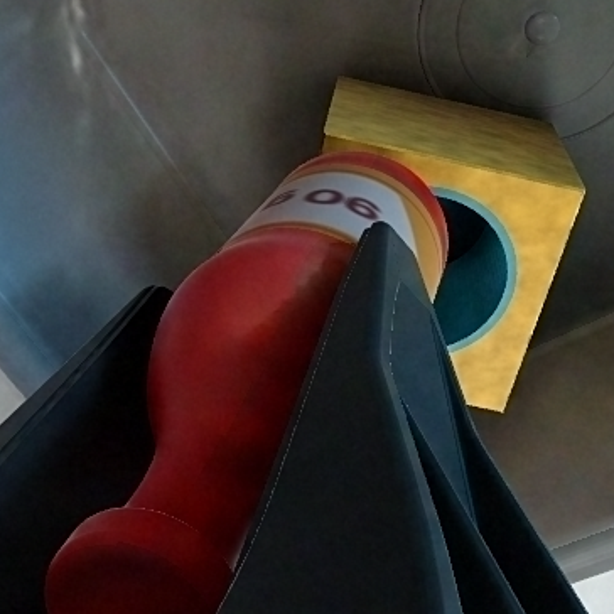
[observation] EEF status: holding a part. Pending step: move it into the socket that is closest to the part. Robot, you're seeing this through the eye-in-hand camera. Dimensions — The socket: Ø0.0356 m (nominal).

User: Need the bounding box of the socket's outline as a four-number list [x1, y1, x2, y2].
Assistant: [333, 195, 507, 349]

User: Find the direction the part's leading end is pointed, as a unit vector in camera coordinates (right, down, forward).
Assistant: [0.28, -0.38, 0.88]

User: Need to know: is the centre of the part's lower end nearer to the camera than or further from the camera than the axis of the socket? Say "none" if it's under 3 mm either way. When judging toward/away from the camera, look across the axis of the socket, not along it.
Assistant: Nearer

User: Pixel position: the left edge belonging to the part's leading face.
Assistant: (270, 229)

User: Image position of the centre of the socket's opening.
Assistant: (419, 275)

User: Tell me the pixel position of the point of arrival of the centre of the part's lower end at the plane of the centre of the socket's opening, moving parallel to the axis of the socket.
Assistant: (361, 206)

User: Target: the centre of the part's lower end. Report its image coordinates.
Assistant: (357, 236)

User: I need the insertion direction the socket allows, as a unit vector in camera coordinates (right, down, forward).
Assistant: [0.12, -0.44, 0.89]

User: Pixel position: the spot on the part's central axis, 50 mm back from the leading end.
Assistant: (283, 361)

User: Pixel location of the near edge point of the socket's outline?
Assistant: (423, 194)

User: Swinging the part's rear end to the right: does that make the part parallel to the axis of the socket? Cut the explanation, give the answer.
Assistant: Yes

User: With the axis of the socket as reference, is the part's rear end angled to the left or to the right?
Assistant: Left

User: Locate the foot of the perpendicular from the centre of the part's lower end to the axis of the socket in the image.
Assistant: (421, 310)

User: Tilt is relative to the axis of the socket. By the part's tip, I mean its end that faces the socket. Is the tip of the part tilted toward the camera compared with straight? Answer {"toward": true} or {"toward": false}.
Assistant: {"toward": false}

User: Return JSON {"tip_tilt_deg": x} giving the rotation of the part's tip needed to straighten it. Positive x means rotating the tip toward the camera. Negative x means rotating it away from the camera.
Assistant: {"tip_tilt_deg": 3}

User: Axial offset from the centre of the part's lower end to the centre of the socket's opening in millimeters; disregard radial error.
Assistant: 16 mm
